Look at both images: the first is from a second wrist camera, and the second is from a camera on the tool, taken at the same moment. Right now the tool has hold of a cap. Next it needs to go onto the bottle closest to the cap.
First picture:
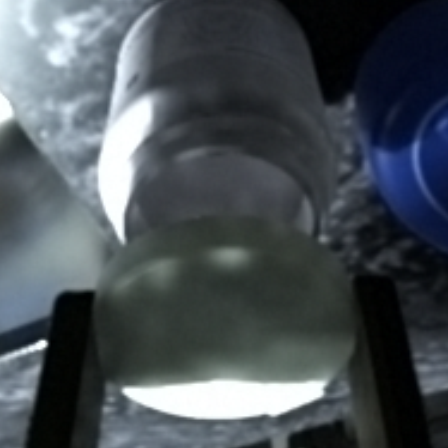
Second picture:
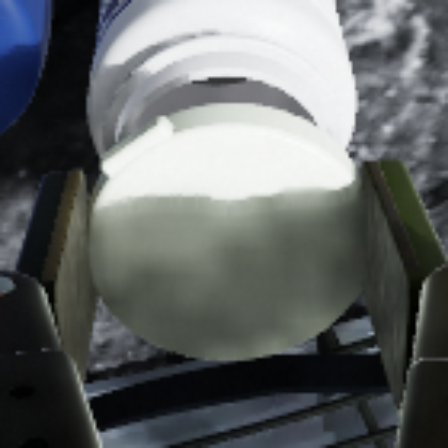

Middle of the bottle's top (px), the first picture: [221, 231]
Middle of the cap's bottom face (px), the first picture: [222, 309]
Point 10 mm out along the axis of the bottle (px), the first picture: [222, 266]
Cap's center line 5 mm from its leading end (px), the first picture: [223, 333]
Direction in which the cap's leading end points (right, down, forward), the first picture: [-0.03, -0.72, 0.69]
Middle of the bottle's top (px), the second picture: [224, 162]
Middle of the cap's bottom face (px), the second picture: [229, 225]
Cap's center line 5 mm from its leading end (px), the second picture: [229, 243]
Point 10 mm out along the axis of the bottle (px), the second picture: [226, 198]
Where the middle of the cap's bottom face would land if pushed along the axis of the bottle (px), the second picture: [225, 154]
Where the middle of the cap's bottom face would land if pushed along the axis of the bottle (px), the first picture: [220, 238]
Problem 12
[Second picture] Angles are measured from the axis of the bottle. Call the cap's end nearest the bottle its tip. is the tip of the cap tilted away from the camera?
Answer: yes
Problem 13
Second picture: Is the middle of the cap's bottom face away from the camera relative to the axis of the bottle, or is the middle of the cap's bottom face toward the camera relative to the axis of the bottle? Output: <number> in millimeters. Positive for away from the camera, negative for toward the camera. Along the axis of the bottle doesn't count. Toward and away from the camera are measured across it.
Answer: -1.6
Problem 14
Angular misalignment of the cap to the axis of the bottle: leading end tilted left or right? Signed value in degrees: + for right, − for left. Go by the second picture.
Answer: 1
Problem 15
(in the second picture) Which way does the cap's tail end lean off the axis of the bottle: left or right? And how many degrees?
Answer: Left, 1 degree
